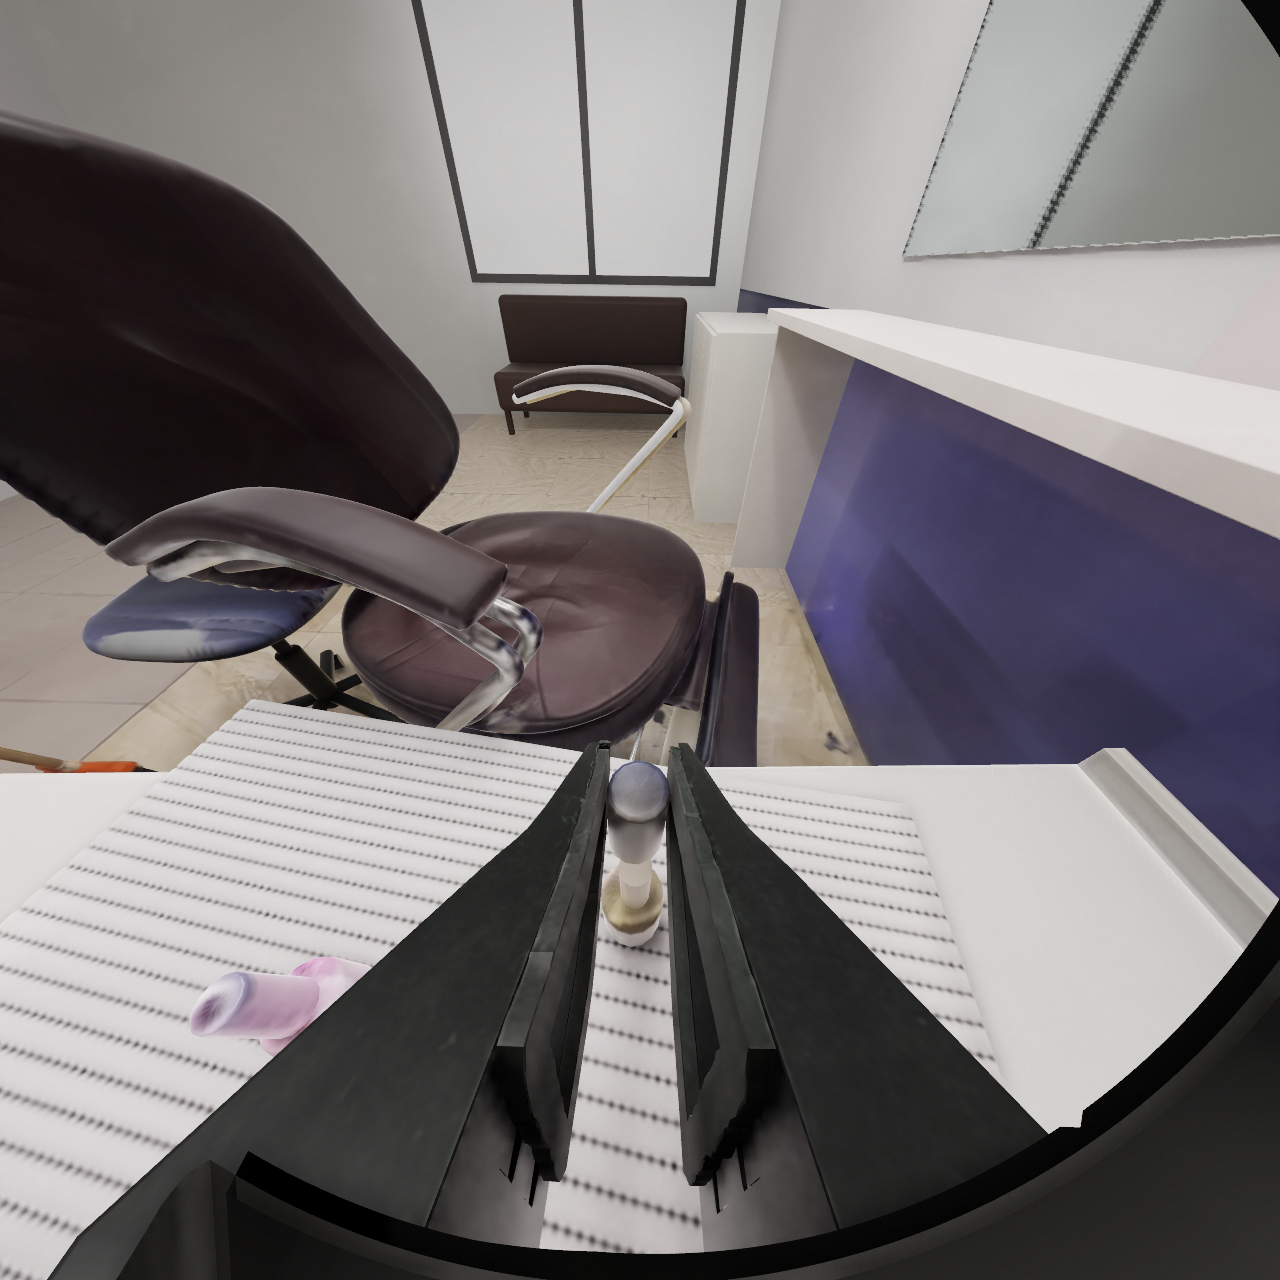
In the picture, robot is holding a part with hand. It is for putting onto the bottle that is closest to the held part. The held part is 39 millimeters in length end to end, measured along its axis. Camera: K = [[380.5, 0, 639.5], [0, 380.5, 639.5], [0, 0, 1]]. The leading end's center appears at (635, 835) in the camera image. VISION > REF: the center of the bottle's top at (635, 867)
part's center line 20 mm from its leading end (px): (636, 814)
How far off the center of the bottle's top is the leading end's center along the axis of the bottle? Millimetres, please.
Unclear when looking along the axis: roughly 19 to 35 mm. A look from the side would settle it.
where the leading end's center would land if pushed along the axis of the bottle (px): (635, 867)
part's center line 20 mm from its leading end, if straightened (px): (635, 807)
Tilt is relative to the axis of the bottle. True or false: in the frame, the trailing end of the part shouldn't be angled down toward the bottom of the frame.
True
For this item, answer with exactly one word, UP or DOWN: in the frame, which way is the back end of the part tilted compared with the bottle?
DOWN
